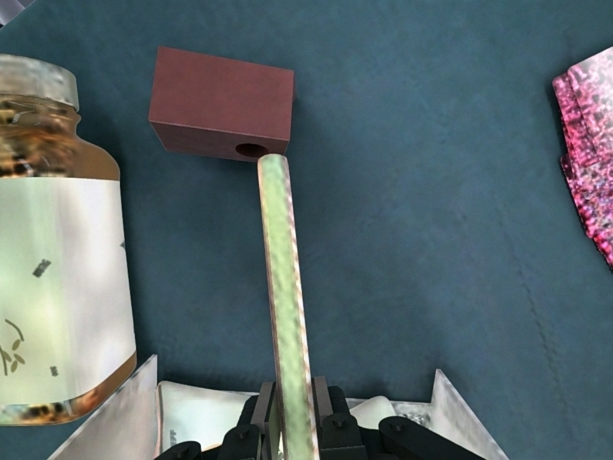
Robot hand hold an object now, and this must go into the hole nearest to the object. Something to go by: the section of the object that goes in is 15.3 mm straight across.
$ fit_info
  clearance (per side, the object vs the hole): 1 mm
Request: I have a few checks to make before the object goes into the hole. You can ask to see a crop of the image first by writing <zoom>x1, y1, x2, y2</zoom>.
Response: <zoom>190, 120, 330, 260</zoom>
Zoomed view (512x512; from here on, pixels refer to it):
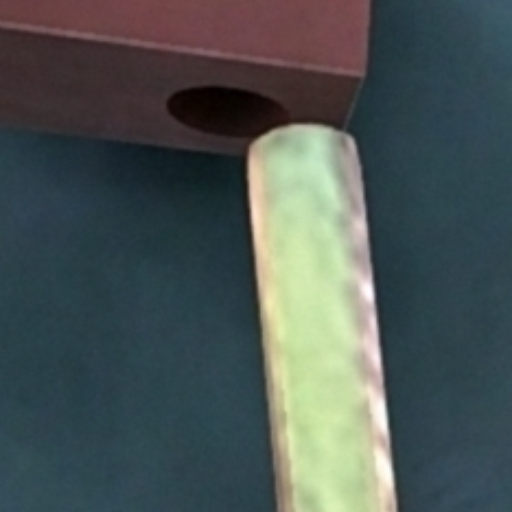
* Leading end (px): [301, 138]
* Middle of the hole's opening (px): [229, 113]
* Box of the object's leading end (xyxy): [248, 119, 354, 156]
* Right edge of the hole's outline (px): [291, 120]
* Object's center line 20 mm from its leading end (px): [315, 280]
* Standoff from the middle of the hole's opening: 0.004 m
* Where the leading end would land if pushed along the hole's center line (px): [303, 112]
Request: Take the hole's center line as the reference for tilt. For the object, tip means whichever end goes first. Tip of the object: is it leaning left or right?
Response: Left.
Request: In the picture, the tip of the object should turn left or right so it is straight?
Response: right
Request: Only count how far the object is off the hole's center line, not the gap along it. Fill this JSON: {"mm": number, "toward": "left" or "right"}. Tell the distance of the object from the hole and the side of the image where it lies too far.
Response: {"mm": 10, "toward": "right"}
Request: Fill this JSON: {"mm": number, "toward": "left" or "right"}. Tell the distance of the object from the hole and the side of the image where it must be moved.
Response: {"mm": 10, "toward": "left"}
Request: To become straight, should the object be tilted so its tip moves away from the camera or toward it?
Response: It should be tilted so its tip moves away from the camera.
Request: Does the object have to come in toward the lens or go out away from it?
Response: out
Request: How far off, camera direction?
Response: 3 mm too close to the camera.
